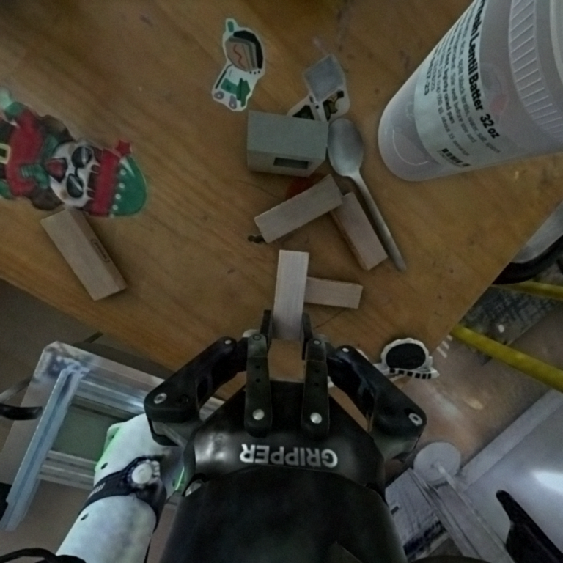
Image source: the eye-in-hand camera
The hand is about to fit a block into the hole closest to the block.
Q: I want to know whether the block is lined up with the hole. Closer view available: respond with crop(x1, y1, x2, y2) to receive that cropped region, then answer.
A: crop(130, 90, 440, 400)
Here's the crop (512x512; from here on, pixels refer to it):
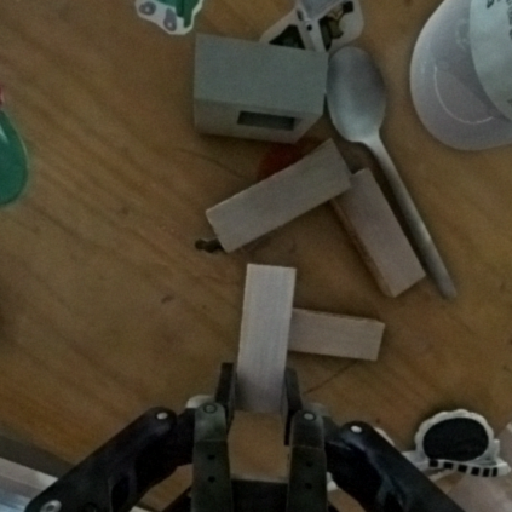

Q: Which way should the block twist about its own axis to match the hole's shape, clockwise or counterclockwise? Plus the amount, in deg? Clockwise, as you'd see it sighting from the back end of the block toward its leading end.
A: clockwise, 9°

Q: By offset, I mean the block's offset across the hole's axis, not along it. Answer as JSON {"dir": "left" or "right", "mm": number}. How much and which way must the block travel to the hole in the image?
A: {"dir": "left", "mm": 7}

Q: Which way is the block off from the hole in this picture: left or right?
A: right

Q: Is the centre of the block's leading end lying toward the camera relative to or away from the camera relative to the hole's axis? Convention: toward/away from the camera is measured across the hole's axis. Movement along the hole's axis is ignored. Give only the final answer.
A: toward

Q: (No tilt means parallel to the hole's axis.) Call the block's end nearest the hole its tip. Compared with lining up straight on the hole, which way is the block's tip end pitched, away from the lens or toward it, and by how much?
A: Away from the lens, 4°

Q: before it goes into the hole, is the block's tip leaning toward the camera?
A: no

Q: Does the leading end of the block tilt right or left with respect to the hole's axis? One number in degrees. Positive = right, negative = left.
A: 1

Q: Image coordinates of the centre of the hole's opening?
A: (268, 121)

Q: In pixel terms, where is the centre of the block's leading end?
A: (271, 266)

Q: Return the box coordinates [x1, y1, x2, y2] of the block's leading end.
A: [247, 263, 296, 268]

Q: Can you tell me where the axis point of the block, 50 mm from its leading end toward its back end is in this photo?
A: (261, 361)

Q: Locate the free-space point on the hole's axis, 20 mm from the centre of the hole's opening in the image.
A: (265, 164)

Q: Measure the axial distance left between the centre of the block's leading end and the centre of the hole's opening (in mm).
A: 70 mm

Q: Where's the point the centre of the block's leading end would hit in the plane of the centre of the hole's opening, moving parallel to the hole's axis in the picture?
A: (283, 118)
